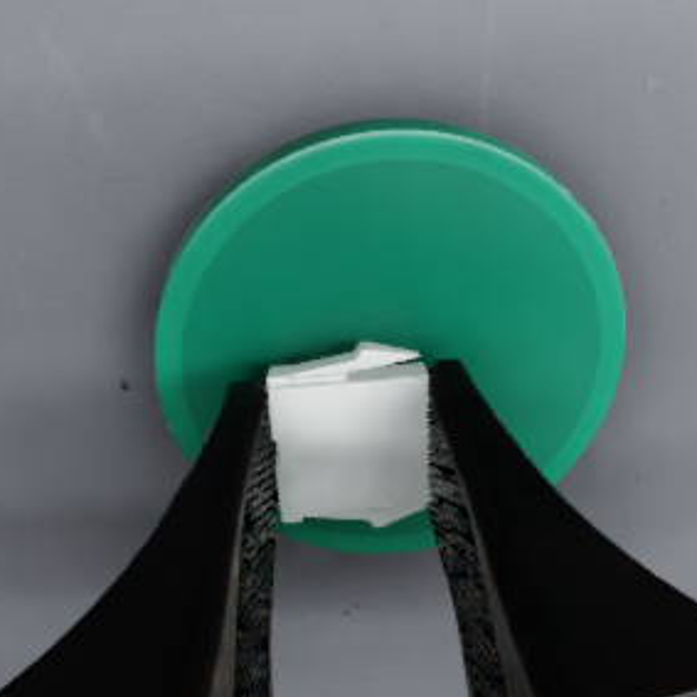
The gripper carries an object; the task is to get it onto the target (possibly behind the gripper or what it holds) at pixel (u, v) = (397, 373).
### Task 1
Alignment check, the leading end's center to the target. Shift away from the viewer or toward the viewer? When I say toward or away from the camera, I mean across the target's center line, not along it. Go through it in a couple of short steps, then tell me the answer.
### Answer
Leading end at (352,429), target at (397,373)
Gap along the axis ≈ 6.4 mm
Pushed straight on, it lands at (350,410)
Its miss has a component of 28.3 px away from the viewer
Scale that way ≈ 4.83 px/mm
Offset = 28.3 / 4.83 = 5.9 mm
So: Toward

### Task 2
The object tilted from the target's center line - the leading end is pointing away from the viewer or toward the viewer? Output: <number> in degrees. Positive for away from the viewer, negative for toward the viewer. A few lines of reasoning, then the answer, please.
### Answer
Leading end at (352,429)
10 mm back along its center line: (354,449)
If it were straight, that would be at (356,463)
The difference has a component of 12.6 px toward the viewer
At about 5.07 px/mm, that's 12.6 / 5.07 = 2.5 mm
Its tail end leans asin(2.5 / 10) = 14° that way, so its leading end points away from the viewer
So: 14
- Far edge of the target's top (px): (424,551)
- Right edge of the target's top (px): (627,327)
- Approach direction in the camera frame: [-0.05, -0.35, 0.94]
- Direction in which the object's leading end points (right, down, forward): [-0.02, -0.10, 0.99]
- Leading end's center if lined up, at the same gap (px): (401,391)
